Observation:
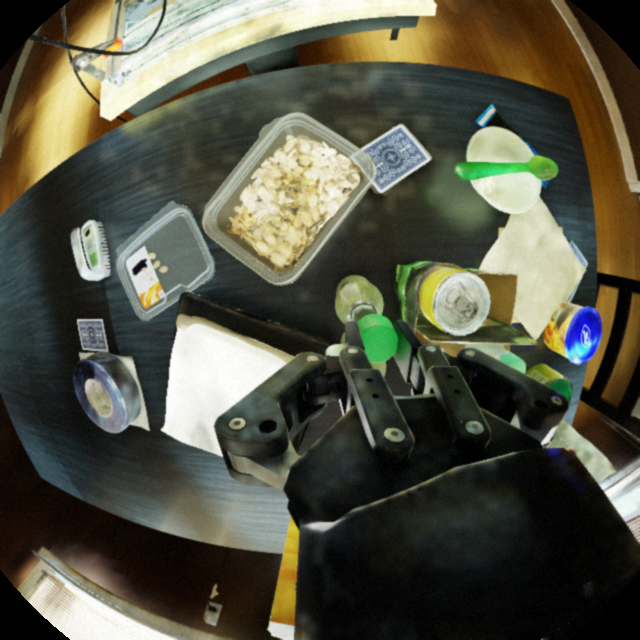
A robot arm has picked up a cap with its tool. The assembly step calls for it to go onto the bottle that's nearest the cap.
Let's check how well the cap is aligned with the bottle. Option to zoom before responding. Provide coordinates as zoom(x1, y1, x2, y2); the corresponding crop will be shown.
zoom(310, 260, 410, 360)
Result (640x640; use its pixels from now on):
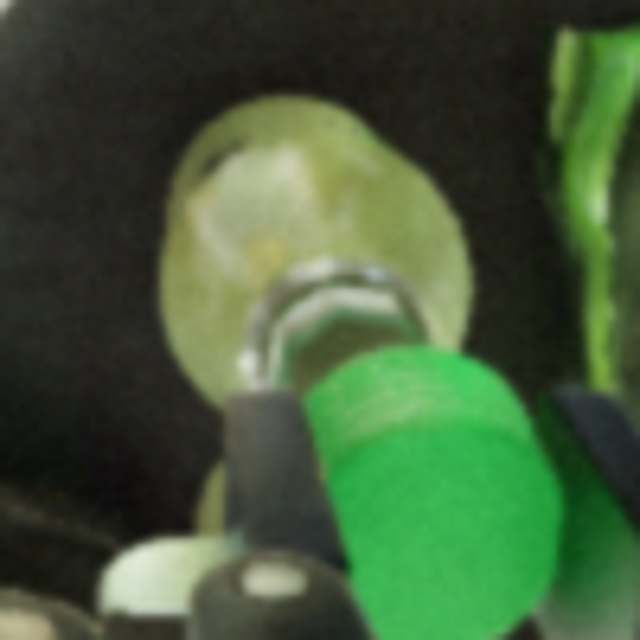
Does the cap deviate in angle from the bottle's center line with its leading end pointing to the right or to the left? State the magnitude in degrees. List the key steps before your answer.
Leading end at x=402, y=460
10 mm back along its center line: x=419, y=506
If it were straight, that would be at x=414, y=488
The difference has a component of 6.6 px to the right
At about 10.49 px/mm, that's 6.6 / 10.49 = 0.6 mm
Its tail end leans asin(0.6 / 10) = 3° that way, so its leading end points to the left
So: 3° left
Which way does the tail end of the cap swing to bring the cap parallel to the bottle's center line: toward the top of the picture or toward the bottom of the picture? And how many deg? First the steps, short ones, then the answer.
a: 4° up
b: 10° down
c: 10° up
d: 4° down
Leading end at x=402, y=460
10 mm back along its center line: x=419, y=506
If it were straight, that would be at x=414, y=488
The difference has a component of 17.7 px toward the bottom of the picture
At about 10.22 px/mm, that's 17.7 / 10.22 = 1.7 mm
Its tail end leans asin(1.7 / 10) = 10° that way, so its leading end points toward the top of the picture
So: c
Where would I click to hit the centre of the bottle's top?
x=356, y=389
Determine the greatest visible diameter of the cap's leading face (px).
255
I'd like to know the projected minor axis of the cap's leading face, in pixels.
226
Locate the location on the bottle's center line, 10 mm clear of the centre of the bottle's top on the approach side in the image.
x=364, y=409
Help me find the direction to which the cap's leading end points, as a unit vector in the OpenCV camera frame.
[0.00, -0.39, 0.92]
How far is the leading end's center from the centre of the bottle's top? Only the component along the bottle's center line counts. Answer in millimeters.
Unclear when looking along the axis: roughly 24 to 46 mm. A side view would settle it.
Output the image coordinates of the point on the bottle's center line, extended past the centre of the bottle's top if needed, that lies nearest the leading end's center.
x=386, y=467
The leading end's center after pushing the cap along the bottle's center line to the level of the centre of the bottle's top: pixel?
x=369, y=383
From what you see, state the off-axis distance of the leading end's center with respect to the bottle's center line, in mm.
1.7
